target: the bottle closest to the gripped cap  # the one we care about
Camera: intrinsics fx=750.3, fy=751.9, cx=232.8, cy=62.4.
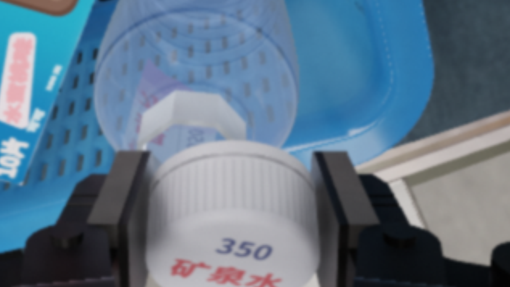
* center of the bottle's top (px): (190,166)
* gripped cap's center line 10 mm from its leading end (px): (232,235)
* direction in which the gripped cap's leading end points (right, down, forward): [-0.01, -0.70, 0.72]
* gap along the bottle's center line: 24.2 mm

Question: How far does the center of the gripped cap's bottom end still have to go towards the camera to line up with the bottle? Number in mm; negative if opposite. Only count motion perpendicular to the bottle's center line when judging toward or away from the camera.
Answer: -11.4

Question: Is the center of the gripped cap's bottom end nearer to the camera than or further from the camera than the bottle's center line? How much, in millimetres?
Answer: 11.4 mm nearer

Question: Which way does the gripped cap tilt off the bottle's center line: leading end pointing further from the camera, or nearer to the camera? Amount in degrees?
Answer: 17° nearer
